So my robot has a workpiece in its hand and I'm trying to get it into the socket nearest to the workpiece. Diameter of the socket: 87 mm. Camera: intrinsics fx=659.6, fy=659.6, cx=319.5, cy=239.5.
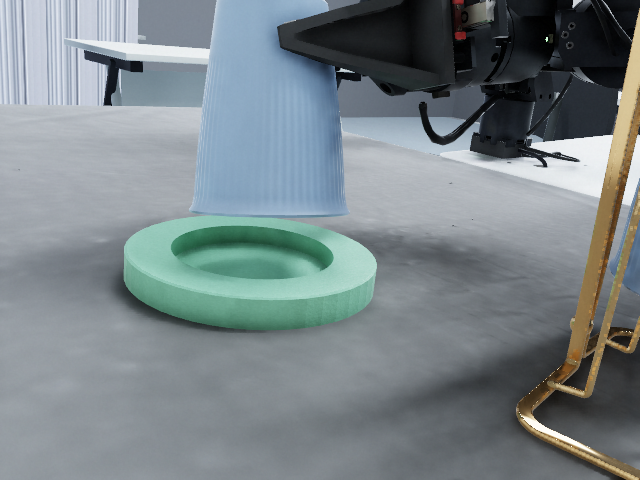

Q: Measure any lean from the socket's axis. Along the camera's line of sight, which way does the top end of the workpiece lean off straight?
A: Away from the camera
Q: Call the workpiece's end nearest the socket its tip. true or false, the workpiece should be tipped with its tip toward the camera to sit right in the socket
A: false
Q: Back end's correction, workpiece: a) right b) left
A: a
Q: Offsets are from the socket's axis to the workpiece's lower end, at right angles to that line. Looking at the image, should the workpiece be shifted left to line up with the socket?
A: Yes
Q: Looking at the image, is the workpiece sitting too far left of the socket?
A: No
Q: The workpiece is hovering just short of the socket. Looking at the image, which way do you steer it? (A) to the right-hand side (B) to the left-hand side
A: B
